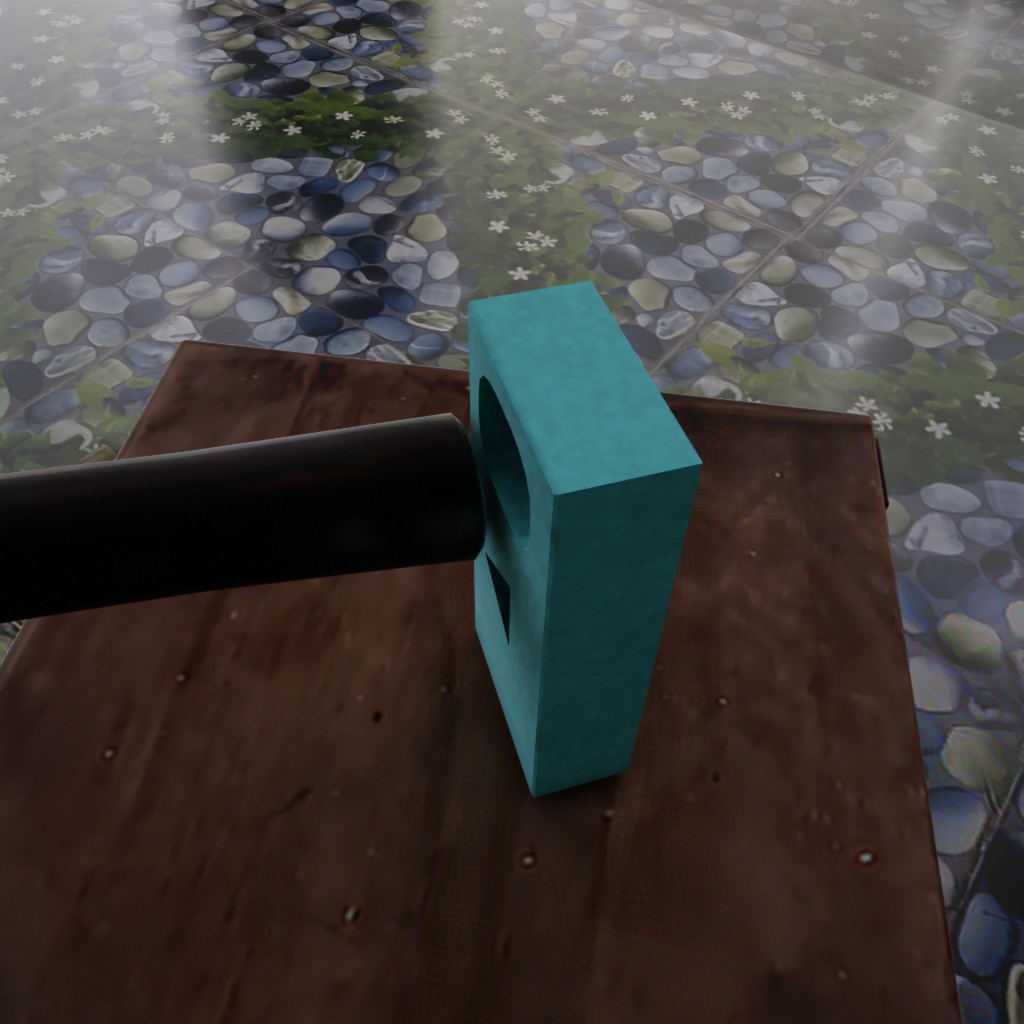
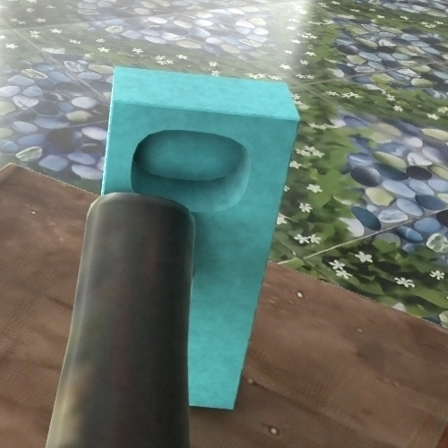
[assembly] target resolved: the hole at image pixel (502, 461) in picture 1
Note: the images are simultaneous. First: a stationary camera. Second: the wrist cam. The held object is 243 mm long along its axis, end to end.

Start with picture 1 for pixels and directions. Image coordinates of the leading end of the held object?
(471, 484)

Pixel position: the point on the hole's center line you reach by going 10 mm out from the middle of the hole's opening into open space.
(446, 473)

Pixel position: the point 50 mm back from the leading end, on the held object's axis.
(204, 520)

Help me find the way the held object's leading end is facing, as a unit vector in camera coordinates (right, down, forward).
[0.97, -0.14, 0.21]

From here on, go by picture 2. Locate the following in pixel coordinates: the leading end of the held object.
(140, 226)

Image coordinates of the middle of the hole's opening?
(190, 172)

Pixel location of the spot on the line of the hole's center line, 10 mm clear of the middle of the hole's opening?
(192, 191)

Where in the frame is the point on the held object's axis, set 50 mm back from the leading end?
(128, 344)

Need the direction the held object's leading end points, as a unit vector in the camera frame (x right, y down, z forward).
[0.08, -0.43, 0.90]

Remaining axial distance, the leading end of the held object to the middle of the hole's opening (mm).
2.8 mm

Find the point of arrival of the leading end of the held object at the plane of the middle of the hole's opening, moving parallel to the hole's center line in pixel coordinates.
(140, 221)

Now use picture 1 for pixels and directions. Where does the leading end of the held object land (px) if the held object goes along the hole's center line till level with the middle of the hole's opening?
(485, 481)

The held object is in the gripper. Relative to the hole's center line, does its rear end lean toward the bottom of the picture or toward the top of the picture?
up

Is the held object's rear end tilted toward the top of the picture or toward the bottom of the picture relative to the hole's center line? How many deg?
up, 4°

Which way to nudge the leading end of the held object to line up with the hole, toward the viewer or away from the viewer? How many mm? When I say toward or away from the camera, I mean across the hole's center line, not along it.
toward, 19.8 mm

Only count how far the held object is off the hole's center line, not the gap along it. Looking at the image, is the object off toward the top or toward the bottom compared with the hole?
It's off toward the bottom of the image.

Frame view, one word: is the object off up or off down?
down

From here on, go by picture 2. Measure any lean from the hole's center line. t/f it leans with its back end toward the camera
true

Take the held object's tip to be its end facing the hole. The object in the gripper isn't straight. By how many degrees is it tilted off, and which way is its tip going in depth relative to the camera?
3°, tip away from the camera
